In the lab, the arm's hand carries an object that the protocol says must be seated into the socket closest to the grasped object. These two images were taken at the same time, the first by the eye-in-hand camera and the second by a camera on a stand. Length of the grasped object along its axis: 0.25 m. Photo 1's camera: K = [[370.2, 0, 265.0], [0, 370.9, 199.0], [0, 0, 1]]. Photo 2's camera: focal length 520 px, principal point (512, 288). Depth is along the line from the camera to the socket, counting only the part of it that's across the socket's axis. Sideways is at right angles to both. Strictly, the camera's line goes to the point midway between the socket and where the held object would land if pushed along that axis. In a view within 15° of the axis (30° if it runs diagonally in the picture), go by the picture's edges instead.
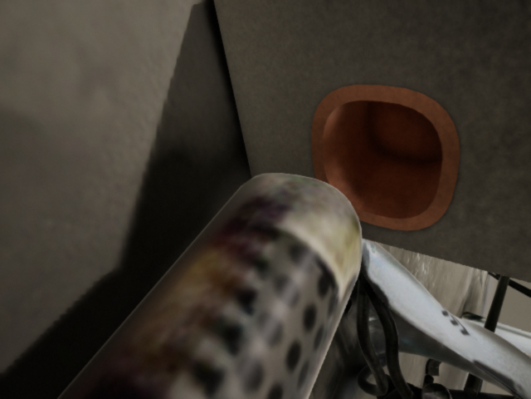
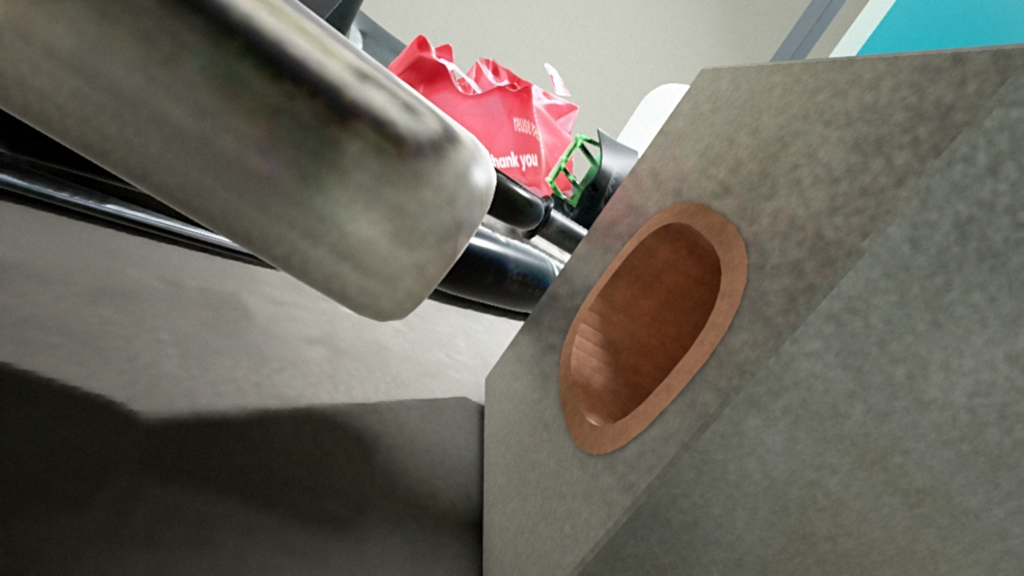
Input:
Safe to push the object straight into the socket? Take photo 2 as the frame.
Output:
No. Swing the object's back end 4° down in the image and 5° away from the camera, pivoting on its leading end. Shift the object 5 mm up in the image and 2 mm toward the camera. Then push it straight in.
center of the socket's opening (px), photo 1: (376, 163)
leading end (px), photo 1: (306, 221)
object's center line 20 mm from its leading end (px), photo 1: (268, 281)
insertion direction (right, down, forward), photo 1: [0.56, -0.53, 0.64]
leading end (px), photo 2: (450, 243)
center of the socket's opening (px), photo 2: (633, 316)
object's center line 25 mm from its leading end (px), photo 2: (309, 148)
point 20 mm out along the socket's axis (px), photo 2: (536, 258)
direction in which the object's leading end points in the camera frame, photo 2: [0.79, 0.53, 0.31]
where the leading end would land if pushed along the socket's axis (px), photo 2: (614, 338)
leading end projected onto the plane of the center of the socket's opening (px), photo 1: (359, 159)

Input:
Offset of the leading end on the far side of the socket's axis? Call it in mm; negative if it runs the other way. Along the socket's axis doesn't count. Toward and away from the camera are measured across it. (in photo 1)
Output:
2

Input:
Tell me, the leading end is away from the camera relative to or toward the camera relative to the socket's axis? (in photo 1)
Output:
away
